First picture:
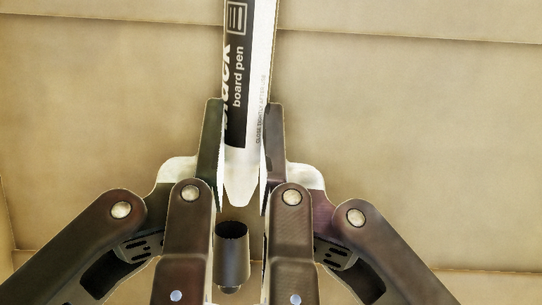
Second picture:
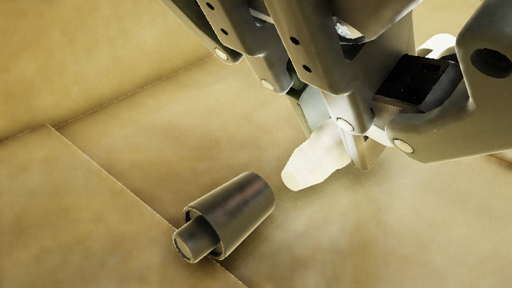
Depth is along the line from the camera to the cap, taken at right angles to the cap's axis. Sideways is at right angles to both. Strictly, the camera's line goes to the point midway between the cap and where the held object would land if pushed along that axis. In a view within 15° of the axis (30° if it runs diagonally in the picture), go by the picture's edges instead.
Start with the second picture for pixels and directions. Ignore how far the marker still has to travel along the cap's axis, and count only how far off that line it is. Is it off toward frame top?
No

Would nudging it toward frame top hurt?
No

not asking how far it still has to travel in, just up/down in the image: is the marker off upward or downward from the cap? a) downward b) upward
a

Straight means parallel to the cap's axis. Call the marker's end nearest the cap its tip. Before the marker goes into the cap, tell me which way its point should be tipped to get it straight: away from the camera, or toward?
Toward

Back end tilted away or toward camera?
toward
